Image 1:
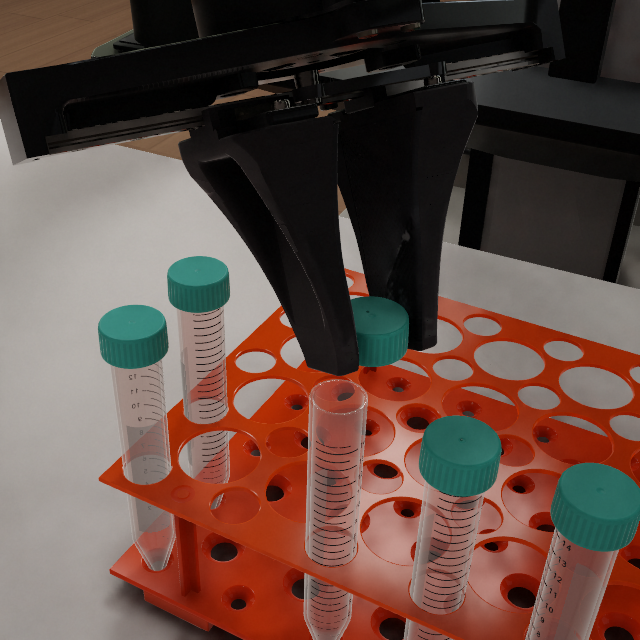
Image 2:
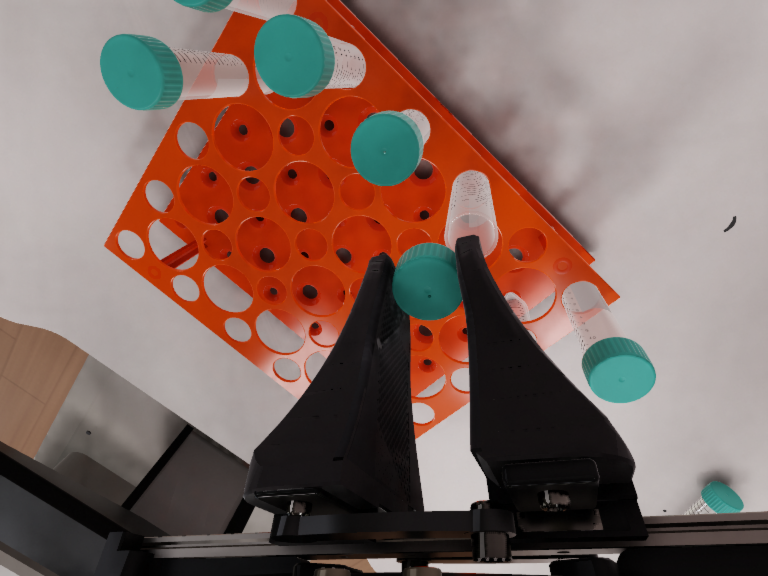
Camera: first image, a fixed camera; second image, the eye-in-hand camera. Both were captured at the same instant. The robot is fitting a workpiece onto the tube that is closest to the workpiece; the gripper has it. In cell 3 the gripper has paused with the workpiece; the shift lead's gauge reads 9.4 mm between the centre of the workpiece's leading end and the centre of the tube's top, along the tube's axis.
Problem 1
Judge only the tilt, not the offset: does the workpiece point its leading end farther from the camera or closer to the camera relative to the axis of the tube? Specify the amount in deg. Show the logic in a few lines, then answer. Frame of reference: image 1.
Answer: Leading end at (370, 345)
10 mm back along its center line: (371, 316)
If it were straight, that would be at (372, 316)
The difference has a component of 0.1 px farther from the camera
At about 1.96 px/mm, that's 0.1 / 1.96 = 0.1 mm
Its back end leans asin(0.1 / 10) = 1° that way, so its leading end points closer to the camera
Final answer: 1 deg closer
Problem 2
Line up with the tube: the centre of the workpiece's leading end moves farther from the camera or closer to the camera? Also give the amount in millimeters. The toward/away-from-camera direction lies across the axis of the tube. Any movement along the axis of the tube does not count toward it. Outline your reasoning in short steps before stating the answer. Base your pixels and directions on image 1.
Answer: Image 1: leading end at (370, 345), tube at (338, 397)
Image 2: leading end at (429, 275), tube at (471, 236)
Let g be the gap along the axis, d the offset away from image 1's camera, and s the offset to the right in image 1
s ≈ 8.1 mm
In image 1 it looks 15.4 mm out along the axis: 0.78 g + 0.63 d - 0.01 s = 15.4
In image 2 it looks 11.3 mm out along the axis: 0.32 g + 0.87 d - 0.37 s = 11.3
Solving: g = 9.4 mm, d = 13.0 mm
Final answer: 13.0 mm closer
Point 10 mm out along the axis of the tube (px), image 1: (340, 368)
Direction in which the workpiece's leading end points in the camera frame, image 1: [-0.01, 0.83, 0.55]
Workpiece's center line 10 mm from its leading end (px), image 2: (427, 289)
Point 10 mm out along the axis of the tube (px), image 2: (471, 247)
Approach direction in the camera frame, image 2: [0.18, -0.43, 0.89]
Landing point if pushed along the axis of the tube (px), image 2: (432, 263)
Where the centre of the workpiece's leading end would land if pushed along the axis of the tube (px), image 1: (368, 371)
